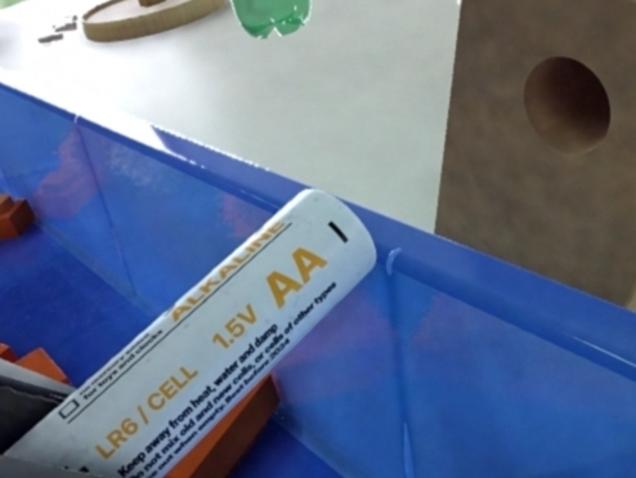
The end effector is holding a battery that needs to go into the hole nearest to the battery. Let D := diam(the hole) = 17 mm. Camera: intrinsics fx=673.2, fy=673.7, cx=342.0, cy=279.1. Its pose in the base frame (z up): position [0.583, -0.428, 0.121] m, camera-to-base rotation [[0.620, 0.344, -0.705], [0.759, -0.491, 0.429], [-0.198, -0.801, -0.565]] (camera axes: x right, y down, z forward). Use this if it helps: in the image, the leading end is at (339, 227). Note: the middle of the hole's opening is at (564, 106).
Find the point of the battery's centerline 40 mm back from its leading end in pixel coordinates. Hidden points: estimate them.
(107, 445)
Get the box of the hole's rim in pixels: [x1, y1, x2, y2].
[523, 56, 610, 153]
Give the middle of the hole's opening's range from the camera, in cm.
12.3 cm
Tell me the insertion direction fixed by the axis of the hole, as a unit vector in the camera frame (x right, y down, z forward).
[0.76, -0.49, 0.43]
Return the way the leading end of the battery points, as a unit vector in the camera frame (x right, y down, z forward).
[0.66, -0.65, 0.38]
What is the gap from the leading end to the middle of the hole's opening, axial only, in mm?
49 mm
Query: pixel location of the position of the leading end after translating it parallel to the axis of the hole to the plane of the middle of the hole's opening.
(560, 94)
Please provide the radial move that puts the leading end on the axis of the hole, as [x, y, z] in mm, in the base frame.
[0.8, 0.0, -2.0]
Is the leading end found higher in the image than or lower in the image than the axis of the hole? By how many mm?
Higher, 2 mm
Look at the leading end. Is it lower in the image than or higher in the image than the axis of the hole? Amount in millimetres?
Higher, 2 mm
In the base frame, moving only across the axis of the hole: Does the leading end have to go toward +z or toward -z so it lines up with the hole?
-z
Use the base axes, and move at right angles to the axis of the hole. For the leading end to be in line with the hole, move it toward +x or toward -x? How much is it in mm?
+x, 1 mm
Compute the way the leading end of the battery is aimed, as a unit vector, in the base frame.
[-0.08, 0.98, 0.18]
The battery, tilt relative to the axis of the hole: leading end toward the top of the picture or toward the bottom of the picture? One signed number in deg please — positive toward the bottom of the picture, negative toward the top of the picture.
-11
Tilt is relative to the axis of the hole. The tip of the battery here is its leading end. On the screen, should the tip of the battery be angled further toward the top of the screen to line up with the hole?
No
